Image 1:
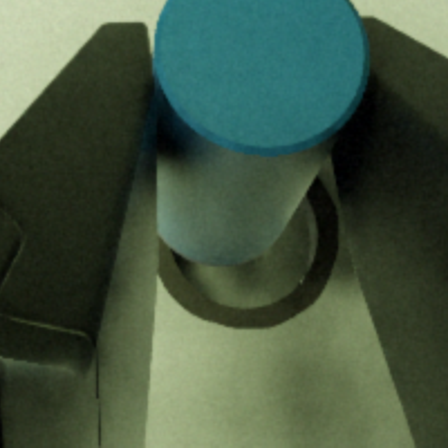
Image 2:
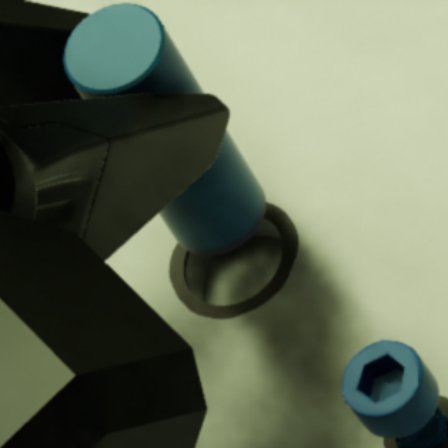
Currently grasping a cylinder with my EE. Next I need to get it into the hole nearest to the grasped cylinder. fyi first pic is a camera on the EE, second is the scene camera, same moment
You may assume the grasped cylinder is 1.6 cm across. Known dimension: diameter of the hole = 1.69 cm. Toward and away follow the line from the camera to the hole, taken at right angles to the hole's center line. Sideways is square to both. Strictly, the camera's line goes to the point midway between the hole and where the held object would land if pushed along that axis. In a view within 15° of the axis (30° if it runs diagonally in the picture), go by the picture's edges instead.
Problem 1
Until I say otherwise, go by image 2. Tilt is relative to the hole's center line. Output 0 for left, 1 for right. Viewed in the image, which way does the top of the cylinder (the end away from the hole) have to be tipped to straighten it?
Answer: 0
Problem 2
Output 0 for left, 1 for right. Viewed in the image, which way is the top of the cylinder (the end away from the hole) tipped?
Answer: 1
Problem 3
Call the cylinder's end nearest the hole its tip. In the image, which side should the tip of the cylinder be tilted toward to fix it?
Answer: Right
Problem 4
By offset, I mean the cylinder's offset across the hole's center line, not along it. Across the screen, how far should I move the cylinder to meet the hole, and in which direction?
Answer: 2.8 mm to the left
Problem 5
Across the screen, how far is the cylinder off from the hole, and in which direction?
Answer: 2.8 mm to the right
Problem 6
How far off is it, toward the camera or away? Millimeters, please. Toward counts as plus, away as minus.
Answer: -3.3 mm
